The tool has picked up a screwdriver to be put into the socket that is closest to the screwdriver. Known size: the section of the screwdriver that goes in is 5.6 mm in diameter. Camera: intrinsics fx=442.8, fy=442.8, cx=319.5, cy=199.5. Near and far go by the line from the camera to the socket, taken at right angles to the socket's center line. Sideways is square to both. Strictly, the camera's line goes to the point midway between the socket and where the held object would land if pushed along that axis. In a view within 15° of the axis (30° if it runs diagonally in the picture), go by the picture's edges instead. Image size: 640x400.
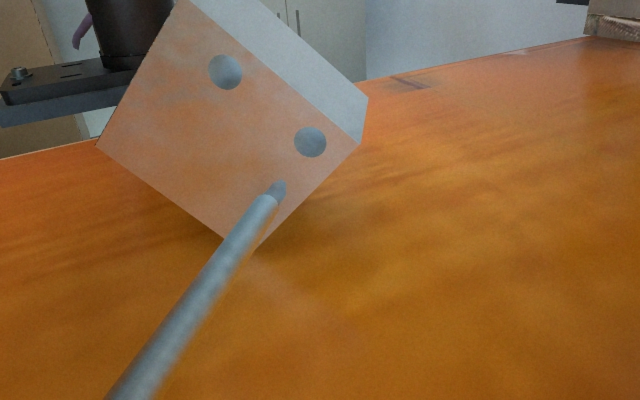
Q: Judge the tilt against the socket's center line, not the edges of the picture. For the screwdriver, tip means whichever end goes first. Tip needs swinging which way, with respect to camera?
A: Toward the camera.

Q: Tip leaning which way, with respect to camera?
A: Away from the camera.

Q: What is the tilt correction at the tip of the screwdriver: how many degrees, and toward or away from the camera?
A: 4° toward the camera

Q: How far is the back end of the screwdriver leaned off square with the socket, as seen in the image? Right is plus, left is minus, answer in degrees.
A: -5°

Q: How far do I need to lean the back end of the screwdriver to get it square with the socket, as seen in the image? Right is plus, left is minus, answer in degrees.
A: 5°

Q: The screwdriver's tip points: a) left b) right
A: b

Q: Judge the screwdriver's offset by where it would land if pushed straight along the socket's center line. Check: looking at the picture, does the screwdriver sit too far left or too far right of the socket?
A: Too far left

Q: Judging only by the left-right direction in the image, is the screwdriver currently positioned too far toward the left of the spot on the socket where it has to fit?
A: Yes
